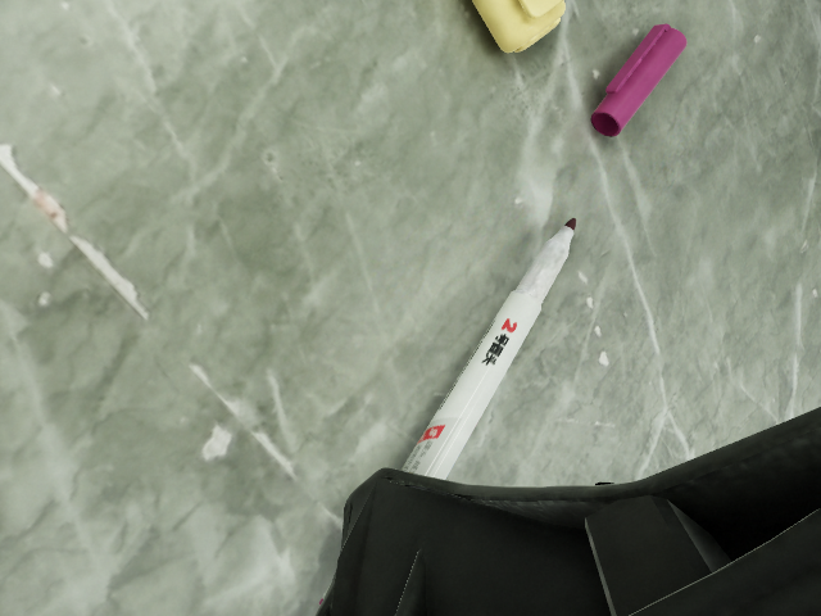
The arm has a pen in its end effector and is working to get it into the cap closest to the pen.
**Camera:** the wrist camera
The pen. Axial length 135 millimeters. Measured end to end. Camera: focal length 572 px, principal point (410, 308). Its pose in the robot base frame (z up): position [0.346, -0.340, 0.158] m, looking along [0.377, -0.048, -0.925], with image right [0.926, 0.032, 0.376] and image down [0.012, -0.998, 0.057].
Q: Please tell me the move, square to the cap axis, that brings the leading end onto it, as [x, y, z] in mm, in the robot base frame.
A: [-7.5, 6.0, -3.4]
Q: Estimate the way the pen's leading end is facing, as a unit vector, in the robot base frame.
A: [0.63, 0.74, -0.23]
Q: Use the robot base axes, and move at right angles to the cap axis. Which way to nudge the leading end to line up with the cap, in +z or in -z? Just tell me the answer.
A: -z
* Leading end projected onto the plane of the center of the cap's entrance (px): (629, 143)
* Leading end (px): (574, 218)
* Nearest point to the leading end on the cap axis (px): (549, 198)
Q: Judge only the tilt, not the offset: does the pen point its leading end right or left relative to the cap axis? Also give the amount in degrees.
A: Left, 4.2°
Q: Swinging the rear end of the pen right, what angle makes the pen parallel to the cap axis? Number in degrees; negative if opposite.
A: -4.2
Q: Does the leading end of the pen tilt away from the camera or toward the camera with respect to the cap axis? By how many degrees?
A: Away, 12.8°
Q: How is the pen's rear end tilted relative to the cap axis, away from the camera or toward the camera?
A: Toward
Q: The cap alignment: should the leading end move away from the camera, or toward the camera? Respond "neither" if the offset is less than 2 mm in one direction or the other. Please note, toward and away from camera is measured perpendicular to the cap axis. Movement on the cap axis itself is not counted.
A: neither
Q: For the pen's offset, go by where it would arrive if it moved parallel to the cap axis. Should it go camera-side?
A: Yes.
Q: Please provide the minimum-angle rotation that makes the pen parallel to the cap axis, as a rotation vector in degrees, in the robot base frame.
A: [10, -8, 2]
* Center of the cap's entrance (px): (605, 124)
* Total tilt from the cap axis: 13.4°
